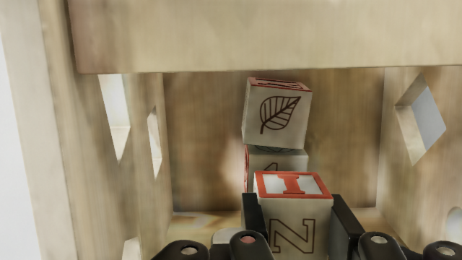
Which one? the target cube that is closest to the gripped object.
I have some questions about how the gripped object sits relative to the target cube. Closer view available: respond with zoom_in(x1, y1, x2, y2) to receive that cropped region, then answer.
zoom_in(220, 130, 340, 250)
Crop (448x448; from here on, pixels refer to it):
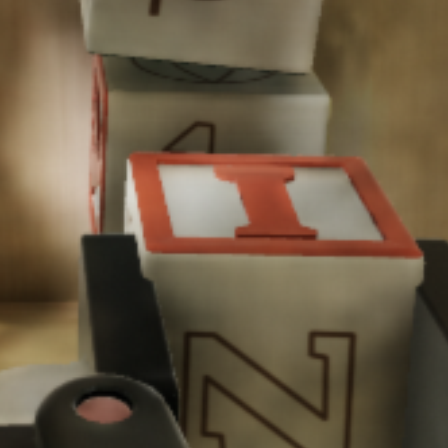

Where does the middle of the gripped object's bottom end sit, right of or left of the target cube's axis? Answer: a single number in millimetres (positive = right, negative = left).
0.6

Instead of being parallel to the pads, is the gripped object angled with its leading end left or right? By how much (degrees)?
right, 0.3 degrees

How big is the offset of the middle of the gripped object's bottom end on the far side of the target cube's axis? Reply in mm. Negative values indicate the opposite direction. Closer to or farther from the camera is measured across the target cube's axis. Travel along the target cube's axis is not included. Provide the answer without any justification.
3.5
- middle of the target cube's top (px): (213, 199)
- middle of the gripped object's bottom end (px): (238, 266)
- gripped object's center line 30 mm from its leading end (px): (277, 386)
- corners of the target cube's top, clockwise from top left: (103, 91), (334, 95), (318, 303), (96, 299)
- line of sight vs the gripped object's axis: 26.0 degrees
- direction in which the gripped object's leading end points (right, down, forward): [-0.01, -0.25, 0.97]
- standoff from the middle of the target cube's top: 14.6 mm
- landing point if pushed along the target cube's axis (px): (224, 220)
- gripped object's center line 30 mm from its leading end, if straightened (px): (275, 387)
